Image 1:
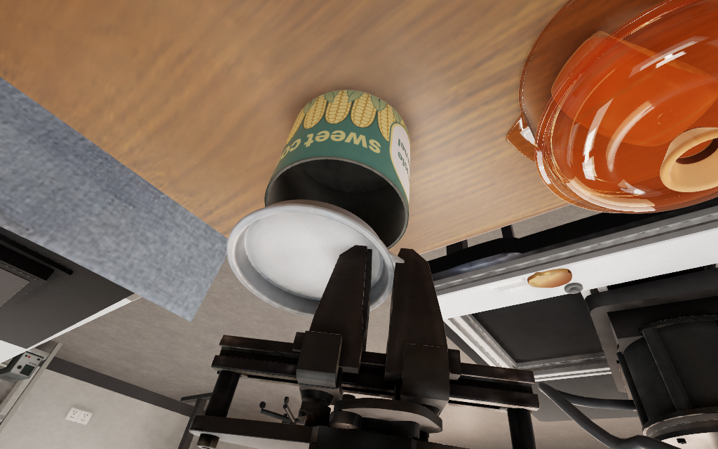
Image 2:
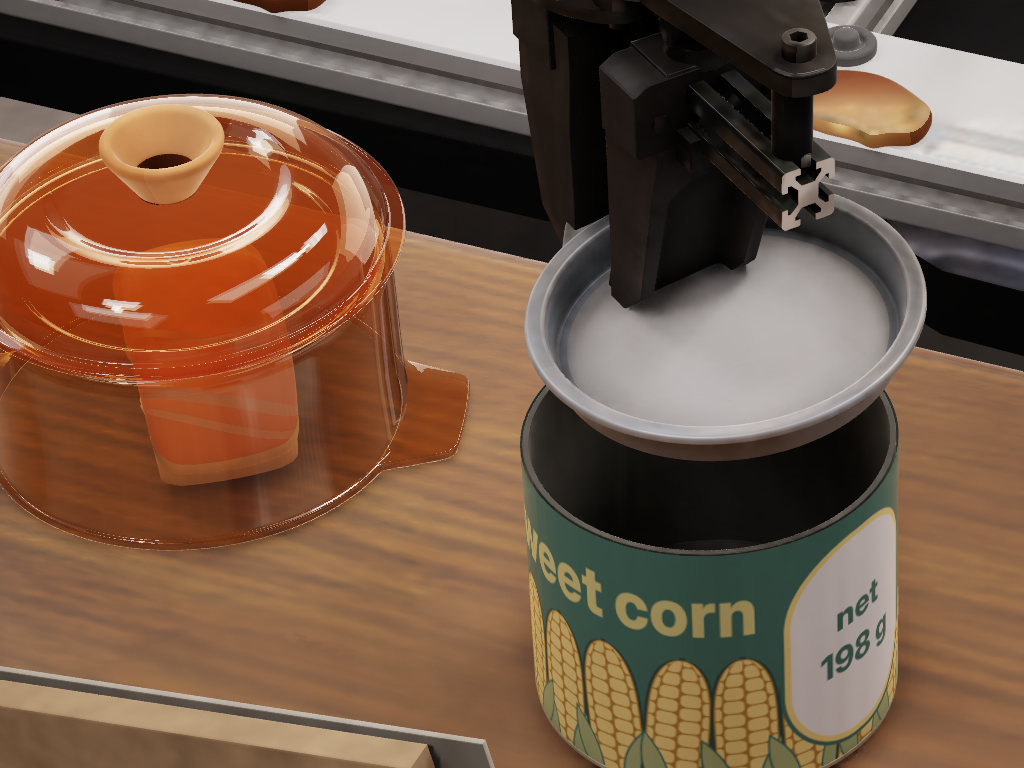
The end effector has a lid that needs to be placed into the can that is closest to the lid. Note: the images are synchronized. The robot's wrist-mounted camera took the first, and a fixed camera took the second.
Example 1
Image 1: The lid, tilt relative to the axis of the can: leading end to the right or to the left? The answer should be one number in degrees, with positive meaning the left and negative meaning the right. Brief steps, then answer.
Leading end at (314, 255)
10 mm back along its center line: (309, 274)
If it were straight, that would be at (310, 275)
The difference has a component of 0.8 px to the left
At about 2.57 px/mm, that's 0.8 / 2.57 = 0.3 mm
Its tail end leans asin(0.3 / 10) = 2° that way, so its leading end points to the right
=> -2
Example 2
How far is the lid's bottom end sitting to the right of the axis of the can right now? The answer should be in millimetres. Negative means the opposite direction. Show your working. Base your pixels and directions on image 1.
Leading end at (314, 255), can at (336, 215)
Gap along the axis ≈ 22.6 mm
Pushed straight in, it lands at (324, 216)
Its miss has a component of 11.2 px to the left
Scale that way ≈ 2.22 px/mm
Offset = 11.2 / 2.22 = 5.0 mm
=> -5.0
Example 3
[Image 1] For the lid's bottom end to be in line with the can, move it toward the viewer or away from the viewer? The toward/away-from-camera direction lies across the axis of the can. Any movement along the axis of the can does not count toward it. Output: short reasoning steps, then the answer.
Image 1: leading end at (314, 255), can at (336, 215)
Image 2: leading end at (728, 343), can at (709, 435)
Let g be the gap along the axis, d the offset away from image 1's camera, and s the offset to the right in image 1
s ≈ -5.0 mm
In image 1 it looks 18.1 mm out along the axis: 0.73 g + 0.68 d + 0.01 s = 18.1
In image 2 it looks 3.7 mm across the axis (right is positive): 0.95 d - 0.3 s = 3.7
Solving: g = 22.7 mm, d = 2.3 mm
=> toward
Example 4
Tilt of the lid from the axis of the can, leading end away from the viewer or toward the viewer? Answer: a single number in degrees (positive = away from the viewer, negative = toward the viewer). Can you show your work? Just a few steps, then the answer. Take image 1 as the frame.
If it were straight, the lid would be seen about 54° from end-on
It's seen about 50° from end-on
Its tail end leans 54 - 50 = 4° toward the viewer, so its leading end points away from the viewer
=> 4
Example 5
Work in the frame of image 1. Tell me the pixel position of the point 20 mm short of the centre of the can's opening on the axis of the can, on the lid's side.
(328, 250)
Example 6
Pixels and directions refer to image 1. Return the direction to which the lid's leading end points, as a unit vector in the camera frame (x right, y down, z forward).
[0.12, -0.67, 0.73]
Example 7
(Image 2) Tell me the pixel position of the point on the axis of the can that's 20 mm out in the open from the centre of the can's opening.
(706, 341)
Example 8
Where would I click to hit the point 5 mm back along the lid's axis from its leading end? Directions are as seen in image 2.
(726, 320)
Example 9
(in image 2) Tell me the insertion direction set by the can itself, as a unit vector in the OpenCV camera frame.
[0.05, 0.79, 0.61]
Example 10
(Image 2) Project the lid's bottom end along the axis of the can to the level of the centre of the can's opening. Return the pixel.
(731, 449)
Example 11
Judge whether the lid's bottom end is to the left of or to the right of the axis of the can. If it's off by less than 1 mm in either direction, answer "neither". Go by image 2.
right
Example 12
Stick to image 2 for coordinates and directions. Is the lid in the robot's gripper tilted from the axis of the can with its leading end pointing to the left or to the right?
right
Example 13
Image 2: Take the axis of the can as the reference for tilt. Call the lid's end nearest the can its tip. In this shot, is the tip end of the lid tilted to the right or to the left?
It's tilted to the right.
